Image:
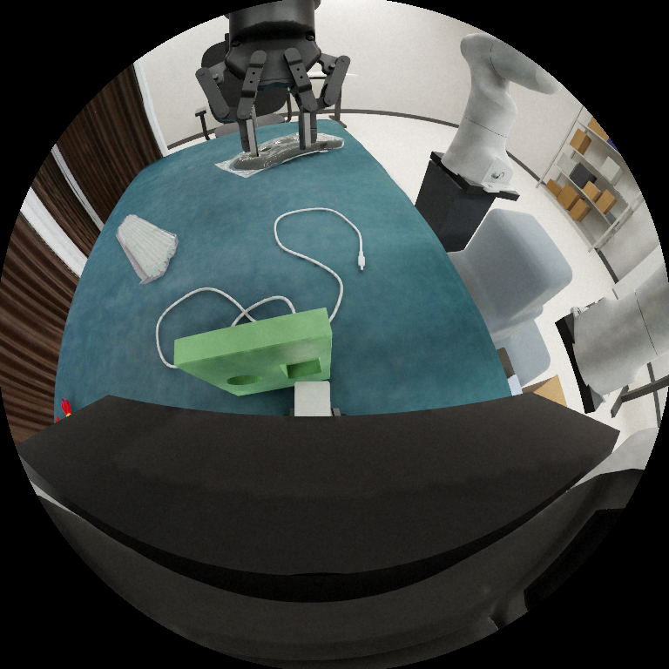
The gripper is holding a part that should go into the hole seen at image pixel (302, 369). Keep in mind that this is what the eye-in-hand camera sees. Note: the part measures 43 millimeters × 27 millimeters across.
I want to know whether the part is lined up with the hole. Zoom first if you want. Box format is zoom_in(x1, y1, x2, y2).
zoom_in(240, 340, 350, 450)
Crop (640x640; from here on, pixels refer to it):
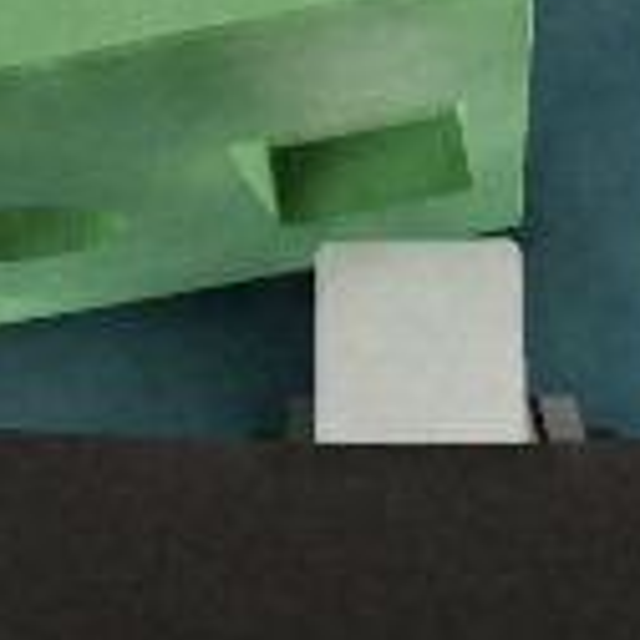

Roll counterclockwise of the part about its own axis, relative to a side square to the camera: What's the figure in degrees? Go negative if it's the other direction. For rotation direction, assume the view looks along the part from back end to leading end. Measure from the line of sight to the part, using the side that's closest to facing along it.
4

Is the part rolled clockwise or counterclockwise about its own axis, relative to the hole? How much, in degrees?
Counterclockwise, 1 degree

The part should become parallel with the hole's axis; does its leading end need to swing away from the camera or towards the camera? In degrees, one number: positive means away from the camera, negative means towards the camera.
-1

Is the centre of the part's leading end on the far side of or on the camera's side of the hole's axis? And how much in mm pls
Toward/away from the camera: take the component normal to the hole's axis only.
Can't tell exactly from this view: somewhere between 17.0 mm to the far side and 28.0 mm to the far side. I'd look again from closer, or from another side.

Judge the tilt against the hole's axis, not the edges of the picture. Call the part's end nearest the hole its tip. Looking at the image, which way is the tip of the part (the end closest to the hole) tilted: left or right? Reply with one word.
right

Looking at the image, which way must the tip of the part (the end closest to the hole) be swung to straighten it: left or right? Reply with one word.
left
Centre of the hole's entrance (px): [362, 171]
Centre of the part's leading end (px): [428, 271]
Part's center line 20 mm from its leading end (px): [429, 406]
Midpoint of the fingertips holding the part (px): [434, 475]
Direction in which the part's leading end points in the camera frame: [-0.03, -0.91, 0.42]
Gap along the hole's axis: 10.2 mm
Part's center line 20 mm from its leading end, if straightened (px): [457, 403]
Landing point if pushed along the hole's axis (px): [414, 205]
